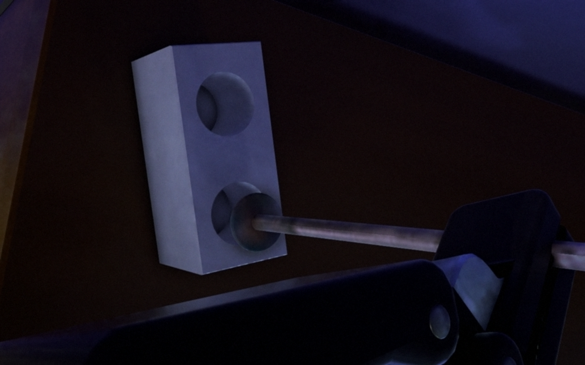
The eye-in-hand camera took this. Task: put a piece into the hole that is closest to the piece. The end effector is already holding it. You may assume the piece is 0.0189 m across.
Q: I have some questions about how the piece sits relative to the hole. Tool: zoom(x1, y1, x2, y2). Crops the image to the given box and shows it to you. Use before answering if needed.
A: zoom(190, 110, 440, 360)
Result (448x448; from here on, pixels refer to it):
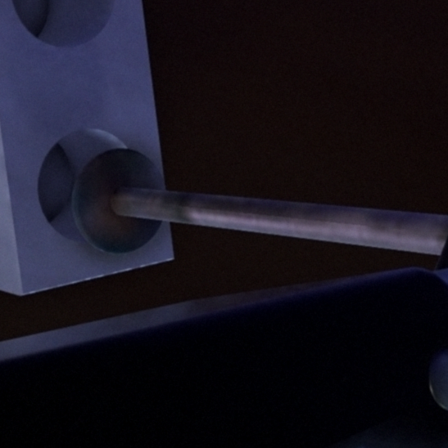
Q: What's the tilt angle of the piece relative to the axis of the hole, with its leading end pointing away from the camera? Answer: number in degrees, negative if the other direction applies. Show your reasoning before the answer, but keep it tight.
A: If it were straight, the piece would be seen about 29° from end-on
It's seen about 30° from end-on
Its rear end leans 30 - 29 = 1° farther from the camera, so its leading end points closer to the camera
Answer: -1
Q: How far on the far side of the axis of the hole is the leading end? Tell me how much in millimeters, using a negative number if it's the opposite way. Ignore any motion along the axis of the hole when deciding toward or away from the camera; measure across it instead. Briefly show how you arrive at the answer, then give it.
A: Leading end at [117, 200], hole at [89, 185]
Gap along the axis ≈ 8.8 mm
Pushed straight in, it lands at [94, 198]
Its miss has a component of 6.1 px farther from the camera
Scale that way ≈ 4.77 px/mm
Offset = 6.1 / 4.77 = 1.3 mm
Answer: 1.3
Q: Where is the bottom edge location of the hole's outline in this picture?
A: [83, 243]
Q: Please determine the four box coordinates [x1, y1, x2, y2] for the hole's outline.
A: [37, 128, 139, 242]
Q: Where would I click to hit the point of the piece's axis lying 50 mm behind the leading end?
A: [289, 218]
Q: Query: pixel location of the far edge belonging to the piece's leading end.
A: [161, 205]
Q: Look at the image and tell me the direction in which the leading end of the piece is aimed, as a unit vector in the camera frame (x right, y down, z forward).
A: [-0.55, -0.01, 0.84]
